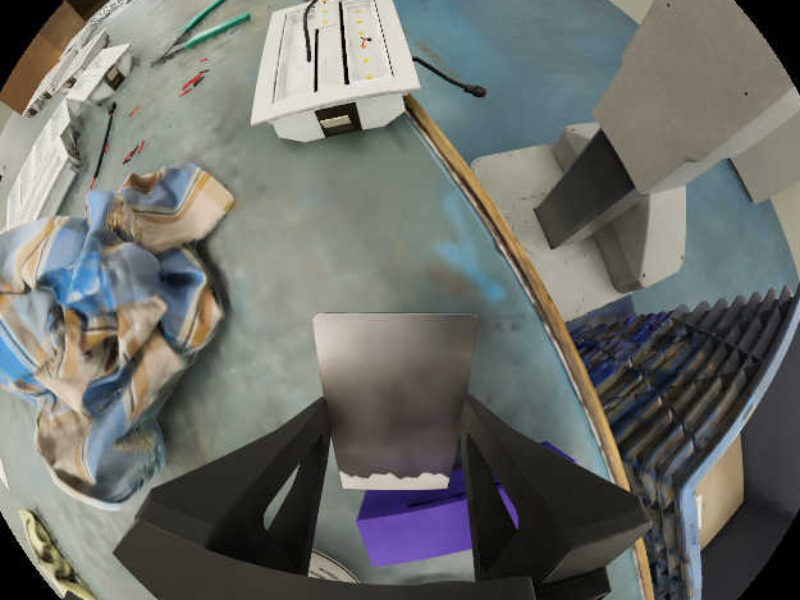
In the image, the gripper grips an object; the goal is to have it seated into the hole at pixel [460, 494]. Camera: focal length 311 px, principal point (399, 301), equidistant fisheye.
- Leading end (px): (395, 488)
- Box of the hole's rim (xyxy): [406, 477, 514, 508]
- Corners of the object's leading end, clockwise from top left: (343, 485), (446, 485), (447, 488), (342, 488)
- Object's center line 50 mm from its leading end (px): (395, 418)
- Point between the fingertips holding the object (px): (395, 409)
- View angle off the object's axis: 31.8°
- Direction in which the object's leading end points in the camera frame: [-0.01, 0.92, 0.40]
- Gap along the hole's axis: 9.8 mm
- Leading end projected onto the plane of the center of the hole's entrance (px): (399, 505)

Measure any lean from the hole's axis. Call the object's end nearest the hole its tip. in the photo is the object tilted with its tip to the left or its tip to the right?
left

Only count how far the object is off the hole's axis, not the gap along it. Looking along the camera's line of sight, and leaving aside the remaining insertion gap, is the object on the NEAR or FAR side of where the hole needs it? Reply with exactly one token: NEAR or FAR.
FAR

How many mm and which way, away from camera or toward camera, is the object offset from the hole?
4.5 mm away from the camera.

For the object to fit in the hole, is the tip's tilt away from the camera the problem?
Yes
